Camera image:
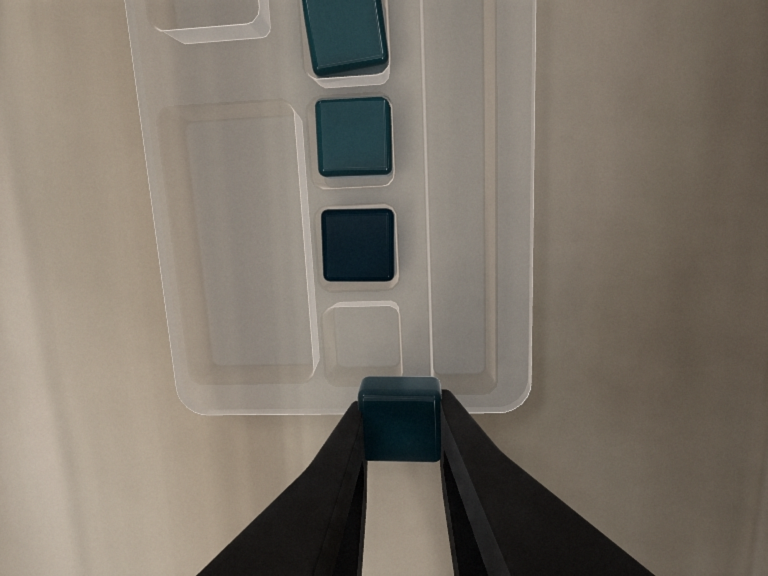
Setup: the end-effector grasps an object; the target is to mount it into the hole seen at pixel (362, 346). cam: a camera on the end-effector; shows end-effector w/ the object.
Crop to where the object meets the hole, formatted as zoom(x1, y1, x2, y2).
zoom(260, 220, 550, 510)
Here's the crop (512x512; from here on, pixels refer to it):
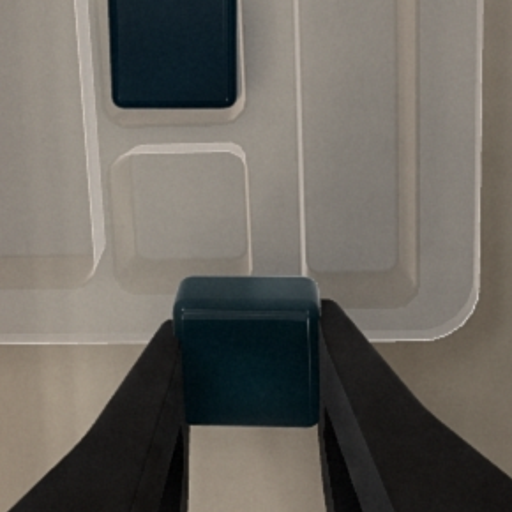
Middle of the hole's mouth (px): [180, 223]
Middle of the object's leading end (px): [250, 331]
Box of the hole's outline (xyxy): [106, 150, 253, 293]
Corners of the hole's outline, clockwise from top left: [106, 154], [247, 150], [253, 291], [116, 293]
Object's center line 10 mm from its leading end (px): [246, 372]
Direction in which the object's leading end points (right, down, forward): [0.09, -0.30, 0.95]
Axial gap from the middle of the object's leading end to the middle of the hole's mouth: 8 mm
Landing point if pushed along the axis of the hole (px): [252, 308]
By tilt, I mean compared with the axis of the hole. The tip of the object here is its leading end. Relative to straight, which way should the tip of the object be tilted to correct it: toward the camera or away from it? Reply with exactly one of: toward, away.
away
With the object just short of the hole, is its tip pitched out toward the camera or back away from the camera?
Out toward the camera
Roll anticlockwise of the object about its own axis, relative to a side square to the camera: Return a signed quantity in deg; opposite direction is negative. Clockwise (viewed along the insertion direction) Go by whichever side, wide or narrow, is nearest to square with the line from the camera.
+6.3
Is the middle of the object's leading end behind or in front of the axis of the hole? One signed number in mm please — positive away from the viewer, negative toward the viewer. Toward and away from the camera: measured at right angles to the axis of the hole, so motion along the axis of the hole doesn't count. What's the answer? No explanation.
+11
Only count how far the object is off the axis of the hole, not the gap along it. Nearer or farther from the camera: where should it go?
nearer
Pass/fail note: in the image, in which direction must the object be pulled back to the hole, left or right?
Left
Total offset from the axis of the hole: 18 mm
